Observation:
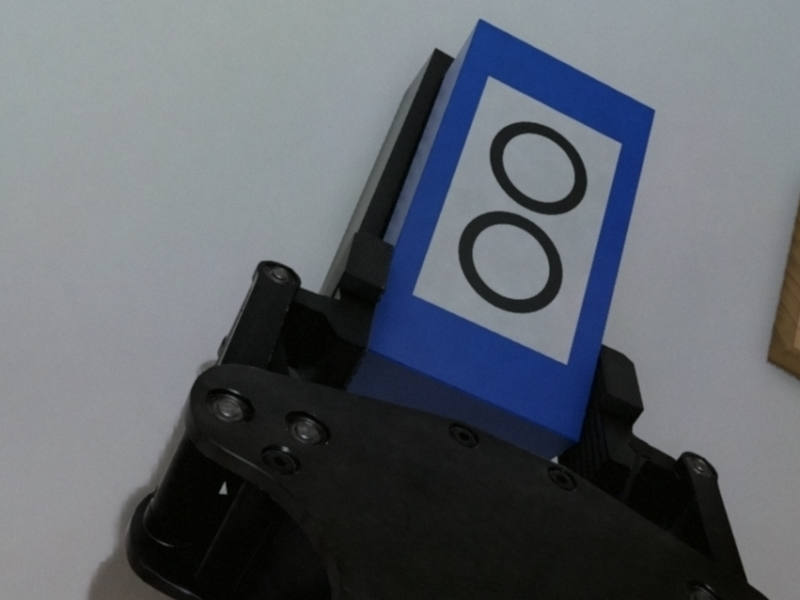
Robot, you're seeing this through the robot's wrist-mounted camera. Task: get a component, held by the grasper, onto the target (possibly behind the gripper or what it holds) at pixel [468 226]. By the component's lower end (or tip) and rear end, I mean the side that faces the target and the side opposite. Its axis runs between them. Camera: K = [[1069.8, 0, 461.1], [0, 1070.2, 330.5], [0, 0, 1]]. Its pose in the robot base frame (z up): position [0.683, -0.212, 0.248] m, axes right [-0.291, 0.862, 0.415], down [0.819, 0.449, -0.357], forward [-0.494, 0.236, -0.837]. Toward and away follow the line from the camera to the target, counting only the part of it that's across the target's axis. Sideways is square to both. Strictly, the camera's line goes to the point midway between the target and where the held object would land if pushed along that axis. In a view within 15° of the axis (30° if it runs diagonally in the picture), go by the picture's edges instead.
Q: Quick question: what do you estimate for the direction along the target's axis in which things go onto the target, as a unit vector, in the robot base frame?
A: [0.00, 0.00, -1.00]
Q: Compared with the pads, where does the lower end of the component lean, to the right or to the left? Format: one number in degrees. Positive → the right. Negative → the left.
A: 0
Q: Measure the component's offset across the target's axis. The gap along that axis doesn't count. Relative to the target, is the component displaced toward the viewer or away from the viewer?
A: Toward the viewer
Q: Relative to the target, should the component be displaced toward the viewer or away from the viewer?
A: Away from the viewer
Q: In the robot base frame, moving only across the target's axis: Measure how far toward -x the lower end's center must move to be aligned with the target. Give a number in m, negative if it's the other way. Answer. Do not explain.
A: 0.010
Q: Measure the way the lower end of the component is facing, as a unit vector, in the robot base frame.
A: [0.02, 0.05, -1.00]
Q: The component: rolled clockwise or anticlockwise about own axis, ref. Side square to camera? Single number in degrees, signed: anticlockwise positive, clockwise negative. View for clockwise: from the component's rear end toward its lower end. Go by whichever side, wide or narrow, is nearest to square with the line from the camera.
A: 19
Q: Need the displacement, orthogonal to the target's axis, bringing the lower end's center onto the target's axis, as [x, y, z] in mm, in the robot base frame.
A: [-10.4, -4.4, 0.0]
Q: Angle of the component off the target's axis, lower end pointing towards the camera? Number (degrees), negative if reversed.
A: 0
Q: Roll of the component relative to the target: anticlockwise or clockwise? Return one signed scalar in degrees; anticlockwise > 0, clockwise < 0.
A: 0
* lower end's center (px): (486, 258)
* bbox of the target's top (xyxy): [313, 43, 591, 434]
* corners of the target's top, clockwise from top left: (433, 43), (591, 133), (507, 434), (313, 343)
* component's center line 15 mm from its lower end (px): (515, 225)
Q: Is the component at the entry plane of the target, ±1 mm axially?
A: no
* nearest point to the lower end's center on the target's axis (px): (482, 211)
